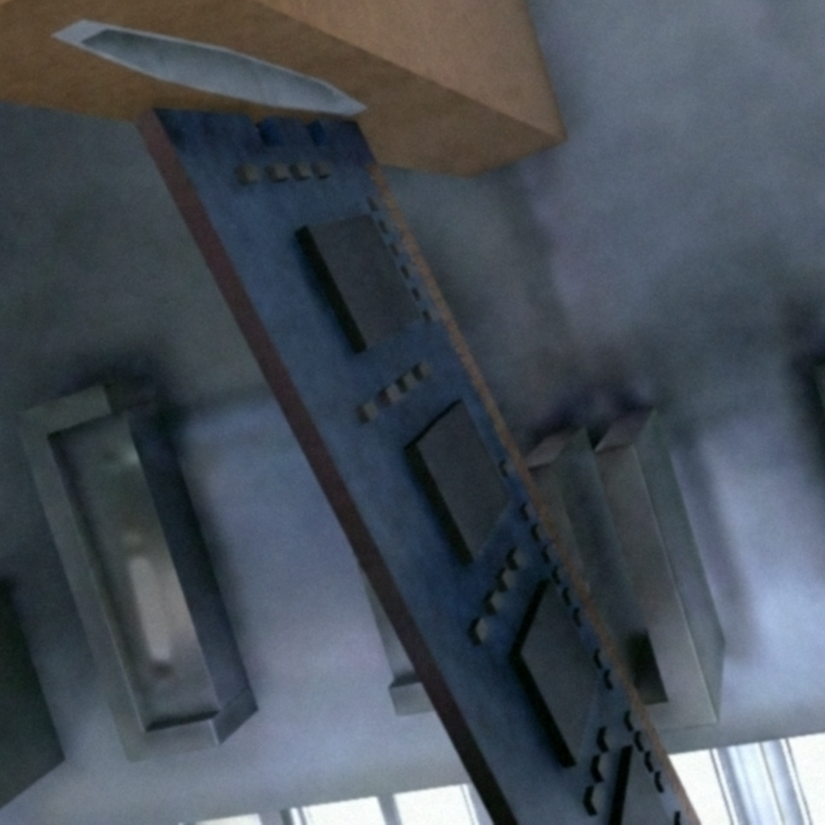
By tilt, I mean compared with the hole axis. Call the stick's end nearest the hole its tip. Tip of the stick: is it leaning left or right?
Left.

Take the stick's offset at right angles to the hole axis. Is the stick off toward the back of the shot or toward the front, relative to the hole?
Toward the back

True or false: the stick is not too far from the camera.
False
